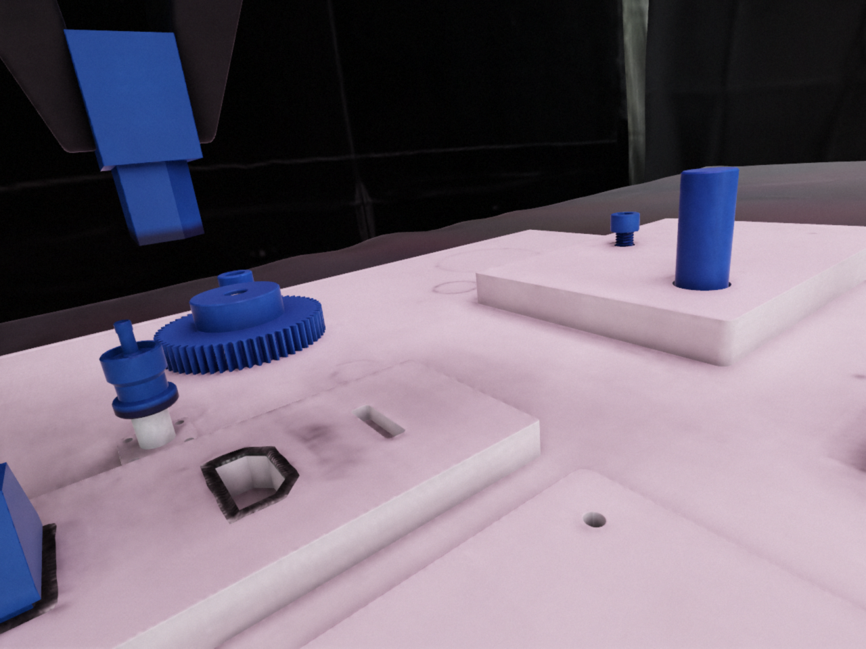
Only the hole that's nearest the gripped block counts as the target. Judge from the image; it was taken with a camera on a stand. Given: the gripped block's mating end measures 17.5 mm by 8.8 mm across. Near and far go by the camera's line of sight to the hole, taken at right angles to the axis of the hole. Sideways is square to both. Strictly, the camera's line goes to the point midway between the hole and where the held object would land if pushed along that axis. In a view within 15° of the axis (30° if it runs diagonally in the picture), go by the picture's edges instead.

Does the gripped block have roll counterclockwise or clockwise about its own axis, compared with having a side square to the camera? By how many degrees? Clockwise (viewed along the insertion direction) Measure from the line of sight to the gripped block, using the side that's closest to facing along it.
counterclockwise, 5°

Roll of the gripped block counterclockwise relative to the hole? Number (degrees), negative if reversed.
-4

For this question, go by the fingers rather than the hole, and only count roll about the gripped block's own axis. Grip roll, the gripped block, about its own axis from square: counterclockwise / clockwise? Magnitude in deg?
clockwise, 1°

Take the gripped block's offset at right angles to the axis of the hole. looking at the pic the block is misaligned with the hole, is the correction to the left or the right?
to the right

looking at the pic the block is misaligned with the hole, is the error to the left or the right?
to the left

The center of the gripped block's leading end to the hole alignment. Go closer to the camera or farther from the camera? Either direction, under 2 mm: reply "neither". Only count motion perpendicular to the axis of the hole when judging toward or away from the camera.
farther
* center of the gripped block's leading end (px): (167, 235)
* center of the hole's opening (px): (250, 475)
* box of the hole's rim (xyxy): [214, 452, 283, 507]
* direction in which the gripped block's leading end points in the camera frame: [0.10, 0.94, 0.32]
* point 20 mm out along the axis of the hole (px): (226, 381)
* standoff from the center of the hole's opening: 47 mm
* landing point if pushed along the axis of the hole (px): (237, 494)
